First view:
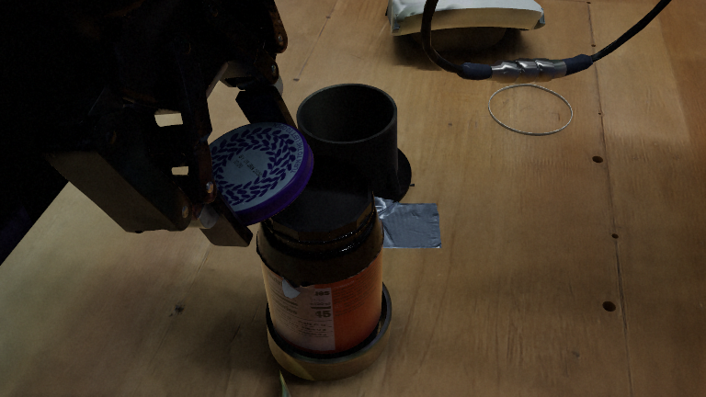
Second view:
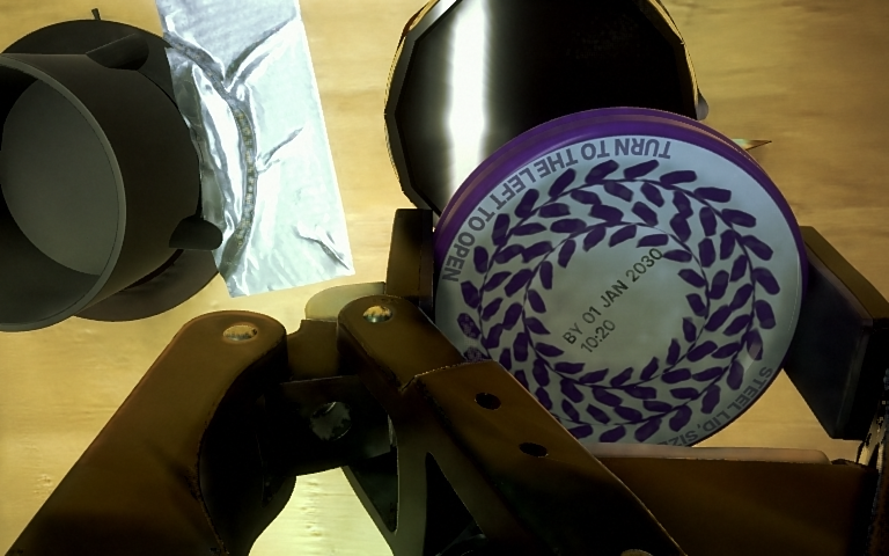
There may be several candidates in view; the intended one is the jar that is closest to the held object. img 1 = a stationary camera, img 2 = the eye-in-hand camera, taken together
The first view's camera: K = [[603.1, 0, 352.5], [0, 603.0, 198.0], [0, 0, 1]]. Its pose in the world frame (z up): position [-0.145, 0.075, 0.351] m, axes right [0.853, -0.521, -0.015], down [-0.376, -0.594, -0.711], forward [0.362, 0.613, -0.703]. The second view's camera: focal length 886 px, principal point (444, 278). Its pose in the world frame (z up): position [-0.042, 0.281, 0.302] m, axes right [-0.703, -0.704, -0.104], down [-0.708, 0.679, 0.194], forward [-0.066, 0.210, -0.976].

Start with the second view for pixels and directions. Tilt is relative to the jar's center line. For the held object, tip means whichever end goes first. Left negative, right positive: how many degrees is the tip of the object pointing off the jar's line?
-6°
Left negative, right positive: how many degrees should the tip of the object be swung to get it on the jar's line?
6°
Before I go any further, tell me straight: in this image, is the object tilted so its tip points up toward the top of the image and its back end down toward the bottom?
Yes
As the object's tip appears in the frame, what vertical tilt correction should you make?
Tip tilted down
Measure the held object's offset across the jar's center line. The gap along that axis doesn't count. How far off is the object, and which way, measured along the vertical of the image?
30 mm toward the bottom
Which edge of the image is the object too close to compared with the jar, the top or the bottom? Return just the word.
bottom
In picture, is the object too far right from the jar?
Yes
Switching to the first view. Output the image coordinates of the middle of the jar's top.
(316, 191)
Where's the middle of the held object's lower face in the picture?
(251, 177)
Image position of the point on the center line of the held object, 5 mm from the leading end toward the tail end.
(248, 170)
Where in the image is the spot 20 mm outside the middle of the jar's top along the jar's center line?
(314, 162)
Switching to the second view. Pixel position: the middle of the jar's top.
(538, 119)
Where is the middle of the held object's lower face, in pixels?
(607, 289)
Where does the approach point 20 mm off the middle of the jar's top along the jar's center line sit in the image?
(538, 121)
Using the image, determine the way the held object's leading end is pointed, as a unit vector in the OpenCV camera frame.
[0.00, -0.42, 0.91]
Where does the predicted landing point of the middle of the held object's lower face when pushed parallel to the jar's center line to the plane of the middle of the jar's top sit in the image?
(601, 272)
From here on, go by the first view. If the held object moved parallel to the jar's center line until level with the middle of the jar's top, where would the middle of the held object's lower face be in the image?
(255, 199)
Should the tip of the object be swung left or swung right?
It should be swung left.
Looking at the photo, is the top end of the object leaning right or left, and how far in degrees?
Left, 15°
